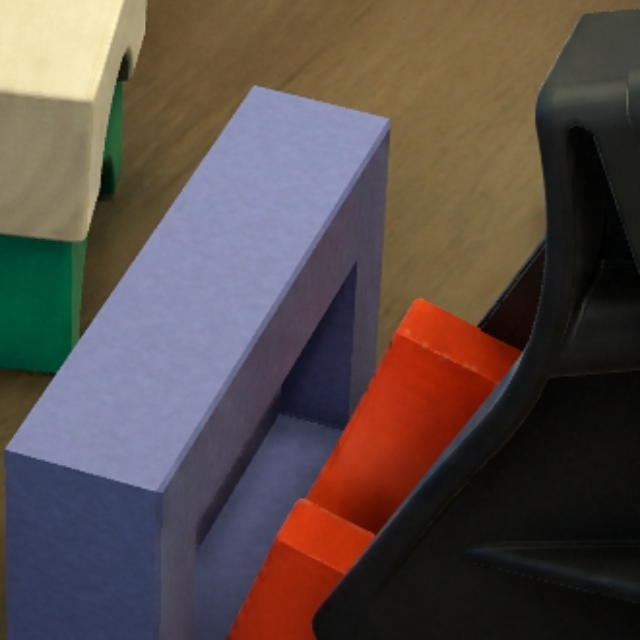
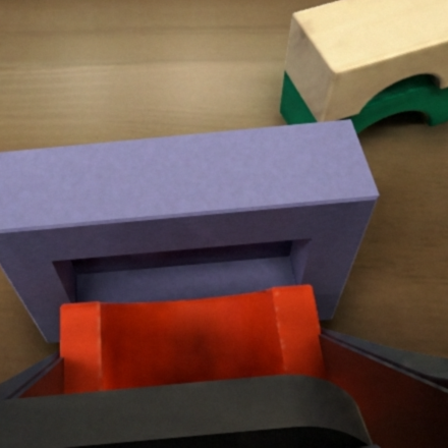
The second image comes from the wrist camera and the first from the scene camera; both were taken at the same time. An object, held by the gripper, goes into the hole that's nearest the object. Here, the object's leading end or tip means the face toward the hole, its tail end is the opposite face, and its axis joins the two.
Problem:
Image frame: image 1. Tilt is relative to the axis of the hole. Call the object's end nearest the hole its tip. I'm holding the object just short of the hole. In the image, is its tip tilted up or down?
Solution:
Up
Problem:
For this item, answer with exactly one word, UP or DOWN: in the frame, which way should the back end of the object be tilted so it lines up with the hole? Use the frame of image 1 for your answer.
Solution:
UP
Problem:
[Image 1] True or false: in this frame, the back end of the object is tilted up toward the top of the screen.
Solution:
False
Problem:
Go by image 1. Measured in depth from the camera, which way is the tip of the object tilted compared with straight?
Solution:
Toward the camera
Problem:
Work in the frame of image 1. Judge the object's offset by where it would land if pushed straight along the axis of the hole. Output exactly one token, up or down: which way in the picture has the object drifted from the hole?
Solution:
up
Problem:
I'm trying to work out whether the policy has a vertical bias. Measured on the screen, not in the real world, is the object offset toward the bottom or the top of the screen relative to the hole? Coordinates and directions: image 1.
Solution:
Top
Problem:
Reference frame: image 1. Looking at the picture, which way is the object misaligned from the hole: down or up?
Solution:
Up
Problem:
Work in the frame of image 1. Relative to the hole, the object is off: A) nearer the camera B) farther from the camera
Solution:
A
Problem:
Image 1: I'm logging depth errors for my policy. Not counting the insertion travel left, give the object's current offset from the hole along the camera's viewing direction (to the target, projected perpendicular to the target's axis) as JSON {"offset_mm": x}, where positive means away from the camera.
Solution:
{"offset_mm": -1.6}
